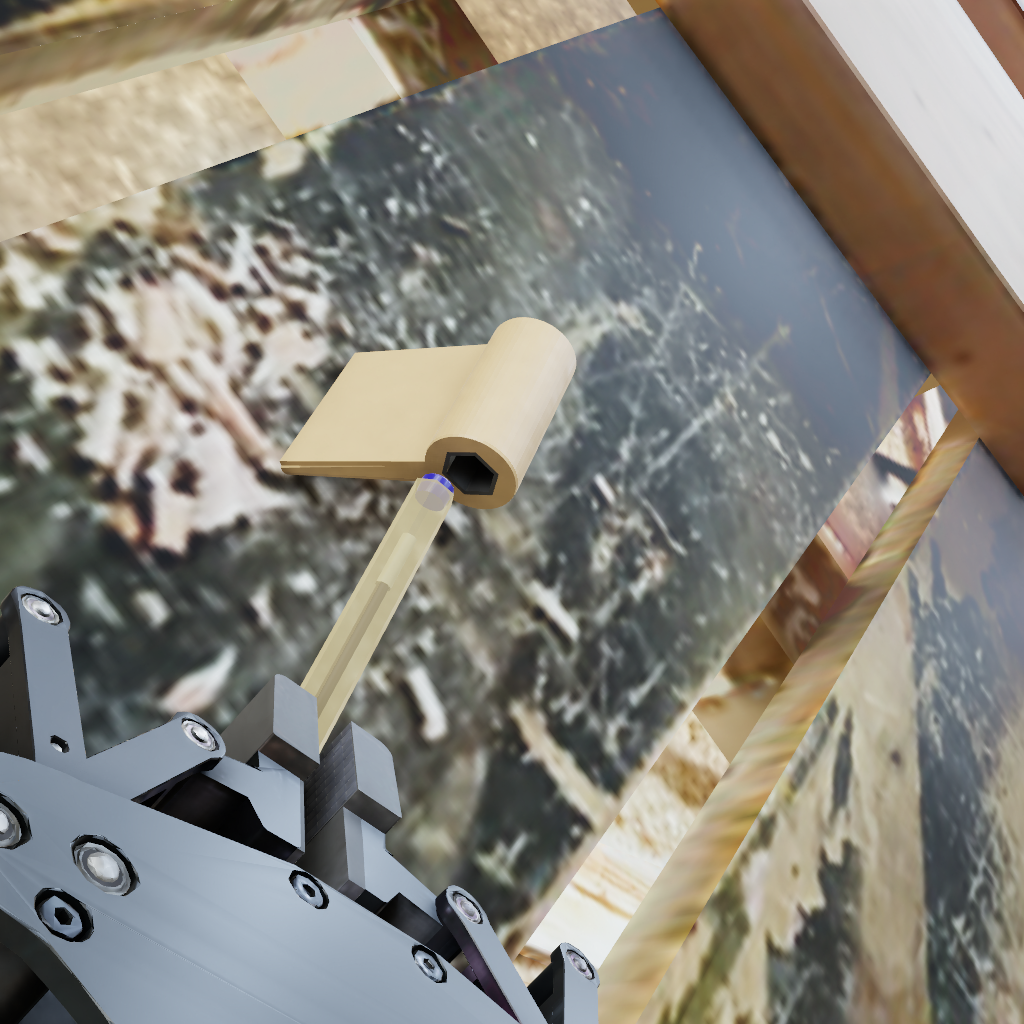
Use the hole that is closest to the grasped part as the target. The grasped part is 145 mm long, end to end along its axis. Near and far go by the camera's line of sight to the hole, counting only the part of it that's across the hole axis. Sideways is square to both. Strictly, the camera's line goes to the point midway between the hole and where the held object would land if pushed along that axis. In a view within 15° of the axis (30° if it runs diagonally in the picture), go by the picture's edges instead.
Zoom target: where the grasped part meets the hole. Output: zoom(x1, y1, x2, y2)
zoom(280, 370, 600, 690)
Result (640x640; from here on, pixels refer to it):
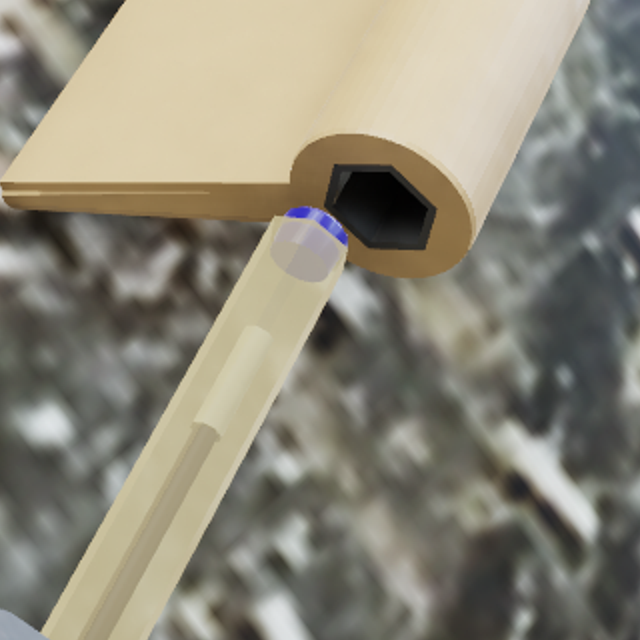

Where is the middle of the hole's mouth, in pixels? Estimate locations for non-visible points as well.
[379, 207]

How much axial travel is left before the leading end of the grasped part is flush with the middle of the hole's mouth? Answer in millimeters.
7 mm

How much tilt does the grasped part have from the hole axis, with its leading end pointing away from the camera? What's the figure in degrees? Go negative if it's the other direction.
-8

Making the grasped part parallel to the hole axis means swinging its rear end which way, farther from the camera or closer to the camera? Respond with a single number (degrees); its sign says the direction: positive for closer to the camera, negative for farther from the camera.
8

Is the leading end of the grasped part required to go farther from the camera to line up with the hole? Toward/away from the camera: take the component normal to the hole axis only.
yes

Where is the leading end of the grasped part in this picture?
[318, 226]

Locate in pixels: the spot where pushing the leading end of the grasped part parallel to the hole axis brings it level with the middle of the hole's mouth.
[347, 173]

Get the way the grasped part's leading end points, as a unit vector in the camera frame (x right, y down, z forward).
[0.37, -0.76, 0.53]

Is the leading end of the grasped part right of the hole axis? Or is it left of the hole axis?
left

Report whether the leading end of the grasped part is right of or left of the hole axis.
left
